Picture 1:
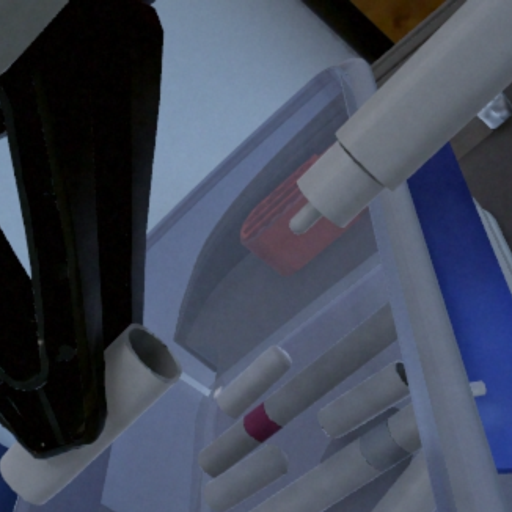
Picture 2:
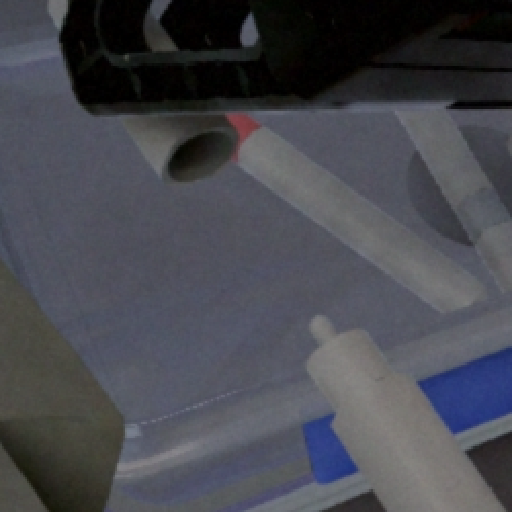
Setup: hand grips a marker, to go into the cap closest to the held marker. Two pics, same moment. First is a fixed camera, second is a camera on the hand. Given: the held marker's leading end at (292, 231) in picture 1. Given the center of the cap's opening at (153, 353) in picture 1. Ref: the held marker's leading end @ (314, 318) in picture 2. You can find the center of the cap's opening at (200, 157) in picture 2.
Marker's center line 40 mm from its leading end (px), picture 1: (493, 37)
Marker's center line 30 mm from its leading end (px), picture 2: (423, 479)
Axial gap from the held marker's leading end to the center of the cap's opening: 31.8 mm
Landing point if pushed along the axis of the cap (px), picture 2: (205, 163)
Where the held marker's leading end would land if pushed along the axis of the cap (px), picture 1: (162, 357)
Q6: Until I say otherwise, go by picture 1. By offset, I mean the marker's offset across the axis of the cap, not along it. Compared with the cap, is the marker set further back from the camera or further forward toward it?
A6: Further back
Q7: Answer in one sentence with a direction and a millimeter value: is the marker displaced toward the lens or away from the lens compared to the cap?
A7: It is displaced 1.5 mm away from the lens.
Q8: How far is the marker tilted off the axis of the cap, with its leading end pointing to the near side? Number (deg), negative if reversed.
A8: -1
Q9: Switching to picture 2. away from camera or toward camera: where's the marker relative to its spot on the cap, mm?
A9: away from camera, 2.2 mm
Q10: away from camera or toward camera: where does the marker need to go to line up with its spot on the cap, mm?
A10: toward camera, 2.2 mm
